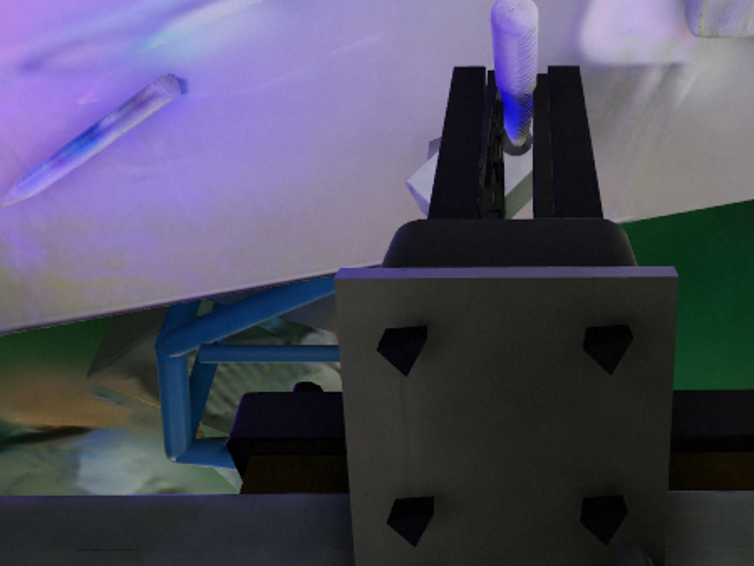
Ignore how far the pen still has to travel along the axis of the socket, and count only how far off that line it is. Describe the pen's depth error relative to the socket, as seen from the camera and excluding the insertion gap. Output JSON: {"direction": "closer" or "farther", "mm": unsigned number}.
{"direction": "closer", "mm": 7.2}
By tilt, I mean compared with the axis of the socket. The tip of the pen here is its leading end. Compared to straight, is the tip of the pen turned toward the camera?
Yes
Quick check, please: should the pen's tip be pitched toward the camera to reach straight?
No
